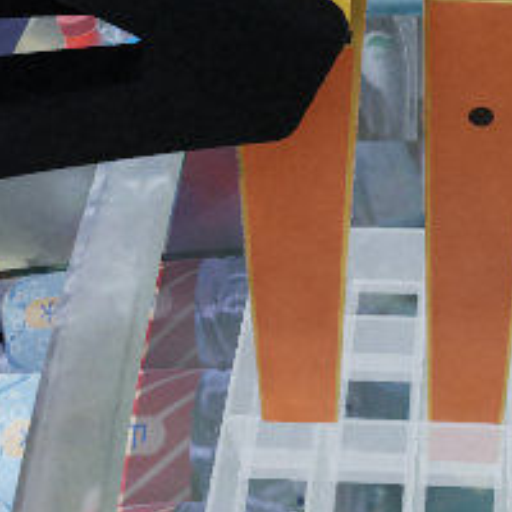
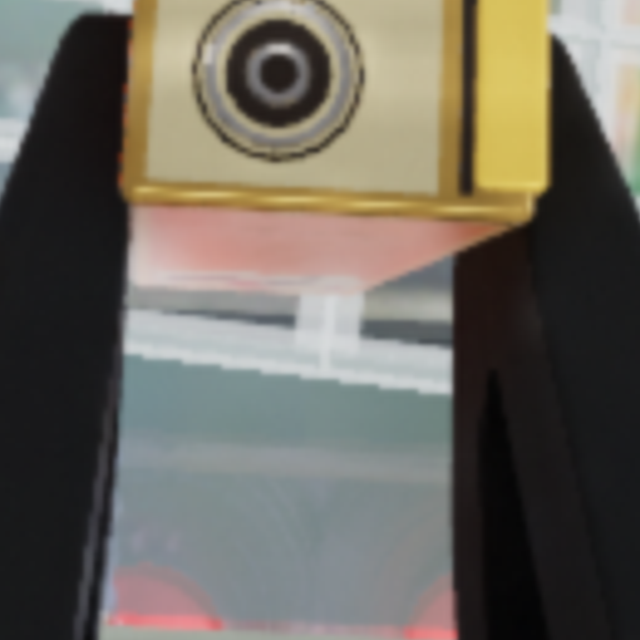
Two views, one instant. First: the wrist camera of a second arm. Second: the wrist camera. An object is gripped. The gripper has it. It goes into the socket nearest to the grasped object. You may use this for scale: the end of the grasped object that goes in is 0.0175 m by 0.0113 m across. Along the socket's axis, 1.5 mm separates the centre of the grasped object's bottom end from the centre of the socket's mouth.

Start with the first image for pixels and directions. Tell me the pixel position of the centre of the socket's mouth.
[280, 364]
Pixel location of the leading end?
[302, 372]
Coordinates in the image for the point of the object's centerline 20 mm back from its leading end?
[301, 292]
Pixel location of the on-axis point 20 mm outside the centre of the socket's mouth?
[260, 276]
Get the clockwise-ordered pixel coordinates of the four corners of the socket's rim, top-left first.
[248, 316], [329, 317], [316, 416], [228, 414]
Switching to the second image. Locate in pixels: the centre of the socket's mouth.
[210, 262]
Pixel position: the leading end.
[247, 214]
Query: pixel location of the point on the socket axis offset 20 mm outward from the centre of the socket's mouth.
[193, 281]
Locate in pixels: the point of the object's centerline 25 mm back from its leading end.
[264, 187]
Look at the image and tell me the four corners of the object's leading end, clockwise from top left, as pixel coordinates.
[139, 134], [363, 145], [357, 297], [128, 286]
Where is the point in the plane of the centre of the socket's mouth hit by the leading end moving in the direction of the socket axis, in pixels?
[248, 214]
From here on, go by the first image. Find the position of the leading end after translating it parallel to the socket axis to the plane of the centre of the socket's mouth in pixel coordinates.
[304, 378]
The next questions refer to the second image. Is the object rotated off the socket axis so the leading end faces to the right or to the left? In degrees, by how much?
4.8 degrees left
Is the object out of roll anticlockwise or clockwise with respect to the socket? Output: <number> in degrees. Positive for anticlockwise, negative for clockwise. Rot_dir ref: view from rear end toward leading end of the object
3.9
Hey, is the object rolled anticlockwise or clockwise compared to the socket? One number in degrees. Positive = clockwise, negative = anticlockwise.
-3.9
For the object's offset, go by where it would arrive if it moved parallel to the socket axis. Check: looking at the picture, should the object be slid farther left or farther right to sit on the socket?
Farther left
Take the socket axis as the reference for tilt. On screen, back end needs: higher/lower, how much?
Lower, 6.3°
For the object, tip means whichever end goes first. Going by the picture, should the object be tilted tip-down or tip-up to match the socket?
tip-up
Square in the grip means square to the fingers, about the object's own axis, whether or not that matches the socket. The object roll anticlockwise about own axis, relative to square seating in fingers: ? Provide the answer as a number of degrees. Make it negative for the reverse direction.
-0.5
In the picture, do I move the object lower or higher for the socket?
Move it lower in the picture.
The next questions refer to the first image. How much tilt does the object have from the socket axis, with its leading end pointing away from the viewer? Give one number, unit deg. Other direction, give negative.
5.9
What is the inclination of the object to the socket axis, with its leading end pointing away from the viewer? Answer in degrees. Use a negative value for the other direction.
5.9
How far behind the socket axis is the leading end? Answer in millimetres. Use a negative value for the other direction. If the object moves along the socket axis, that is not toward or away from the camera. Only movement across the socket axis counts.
-3.6
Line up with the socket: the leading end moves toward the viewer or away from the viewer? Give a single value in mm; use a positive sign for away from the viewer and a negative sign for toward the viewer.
3.6
